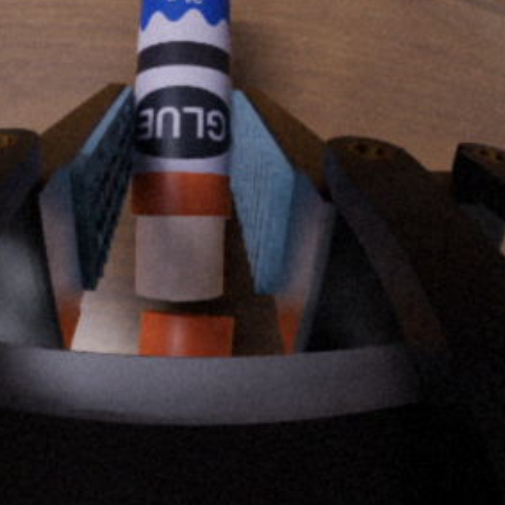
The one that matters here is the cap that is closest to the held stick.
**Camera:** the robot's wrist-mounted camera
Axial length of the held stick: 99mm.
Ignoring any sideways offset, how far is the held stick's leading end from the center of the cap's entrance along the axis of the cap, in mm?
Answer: 6.0 mm

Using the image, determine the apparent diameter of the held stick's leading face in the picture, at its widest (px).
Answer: 87

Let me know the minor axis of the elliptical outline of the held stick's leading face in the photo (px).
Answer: 16

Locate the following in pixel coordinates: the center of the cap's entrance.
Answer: (188, 314)

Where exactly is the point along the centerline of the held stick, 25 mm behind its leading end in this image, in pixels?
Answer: (180, 198)

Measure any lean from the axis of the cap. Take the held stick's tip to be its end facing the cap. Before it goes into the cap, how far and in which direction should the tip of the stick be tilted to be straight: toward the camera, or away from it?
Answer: 12° toward the camera

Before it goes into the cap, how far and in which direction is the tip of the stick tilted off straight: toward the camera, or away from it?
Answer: 12° away from the camera

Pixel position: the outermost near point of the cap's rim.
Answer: (188, 316)

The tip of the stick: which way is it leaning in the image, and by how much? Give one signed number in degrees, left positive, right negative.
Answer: -4°

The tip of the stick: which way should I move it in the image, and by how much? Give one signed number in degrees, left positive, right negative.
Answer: 4°
